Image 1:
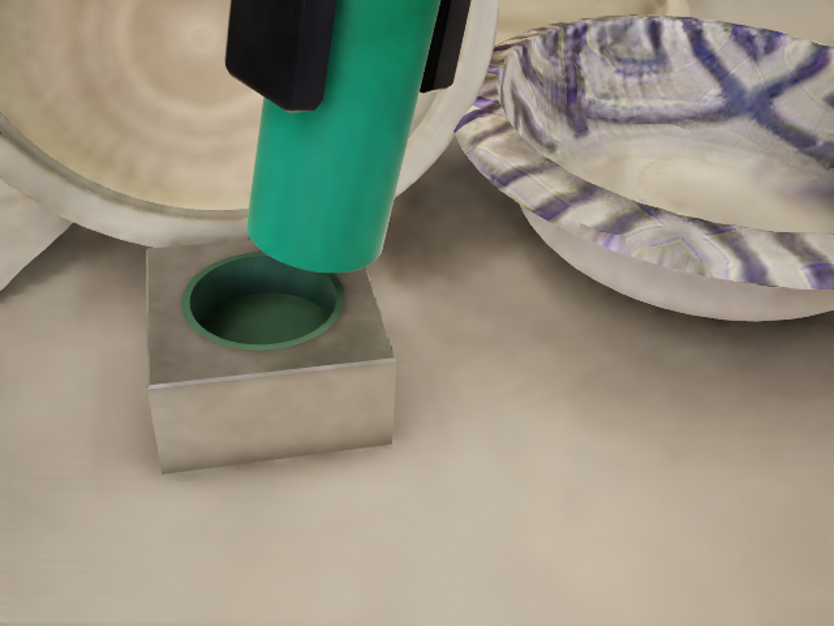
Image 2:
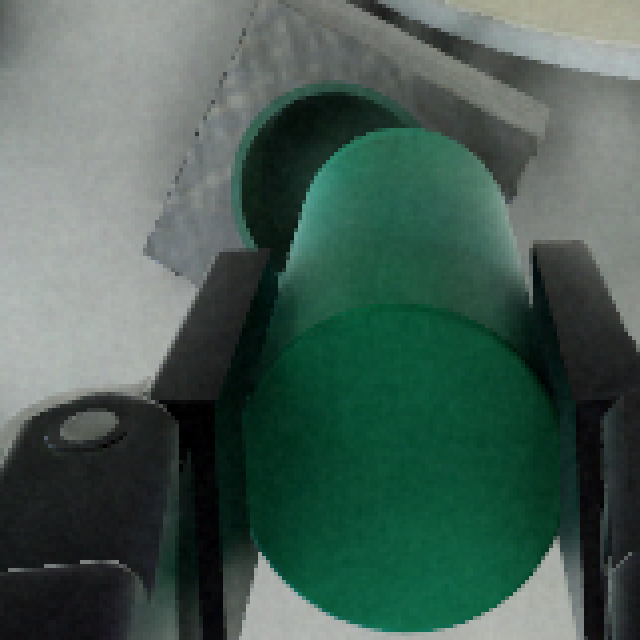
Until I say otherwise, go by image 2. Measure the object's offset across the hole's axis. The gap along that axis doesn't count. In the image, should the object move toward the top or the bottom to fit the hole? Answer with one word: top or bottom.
top

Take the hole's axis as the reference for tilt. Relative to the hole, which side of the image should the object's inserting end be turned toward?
Right

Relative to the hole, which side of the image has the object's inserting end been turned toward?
Left

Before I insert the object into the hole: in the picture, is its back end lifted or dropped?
Dropped

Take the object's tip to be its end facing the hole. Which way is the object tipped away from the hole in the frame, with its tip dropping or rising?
rising

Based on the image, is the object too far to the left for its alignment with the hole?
No
